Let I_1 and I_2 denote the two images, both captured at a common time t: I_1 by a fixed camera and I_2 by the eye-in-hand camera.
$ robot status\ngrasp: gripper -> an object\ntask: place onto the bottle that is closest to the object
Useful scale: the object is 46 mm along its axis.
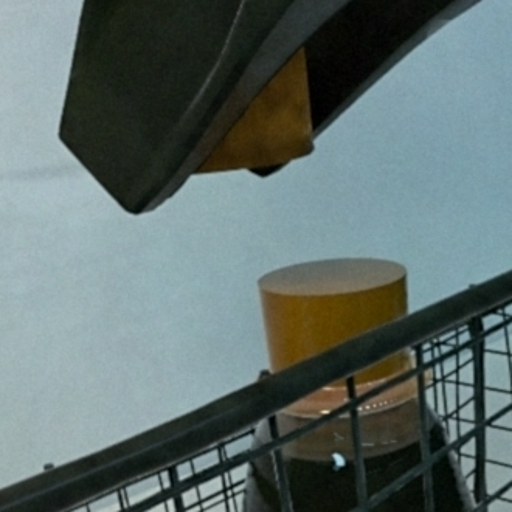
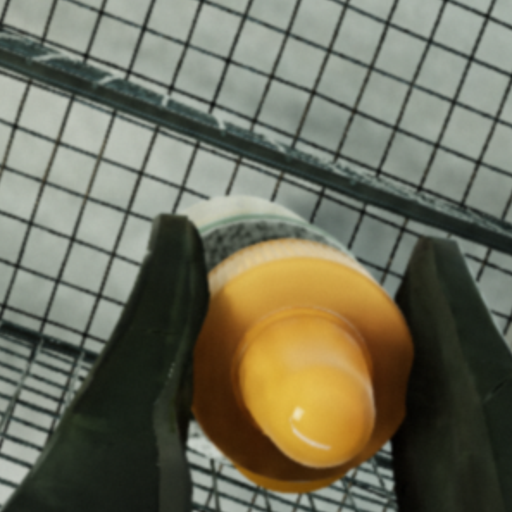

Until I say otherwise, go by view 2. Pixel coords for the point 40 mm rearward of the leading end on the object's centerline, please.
(319, 412)
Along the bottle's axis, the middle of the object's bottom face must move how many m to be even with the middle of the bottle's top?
0.0203 m
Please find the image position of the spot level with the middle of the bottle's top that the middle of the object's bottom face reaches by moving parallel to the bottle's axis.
(273, 321)
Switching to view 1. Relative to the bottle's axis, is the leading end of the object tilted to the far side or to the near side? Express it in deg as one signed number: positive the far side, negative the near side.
1
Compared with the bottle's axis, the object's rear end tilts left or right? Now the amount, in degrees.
left, 1°
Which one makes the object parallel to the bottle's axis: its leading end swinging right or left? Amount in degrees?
left, 1°
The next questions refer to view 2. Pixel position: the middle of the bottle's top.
(295, 420)
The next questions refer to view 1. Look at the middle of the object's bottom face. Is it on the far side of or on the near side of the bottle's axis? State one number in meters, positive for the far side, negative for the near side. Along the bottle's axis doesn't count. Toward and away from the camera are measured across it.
0.0042
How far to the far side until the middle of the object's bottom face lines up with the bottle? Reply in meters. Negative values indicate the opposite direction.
-0.0042
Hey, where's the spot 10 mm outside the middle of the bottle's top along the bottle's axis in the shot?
(326, 216)
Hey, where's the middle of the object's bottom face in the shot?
(223, 161)
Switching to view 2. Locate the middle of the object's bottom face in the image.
(287, 345)
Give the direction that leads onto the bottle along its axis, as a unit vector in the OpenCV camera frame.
[0.00, -0.17, 0.99]
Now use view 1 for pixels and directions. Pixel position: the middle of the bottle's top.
(331, 274)
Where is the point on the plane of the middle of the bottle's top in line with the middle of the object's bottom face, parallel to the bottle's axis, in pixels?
(236, 279)
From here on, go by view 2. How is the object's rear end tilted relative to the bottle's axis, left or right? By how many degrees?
left, 1°
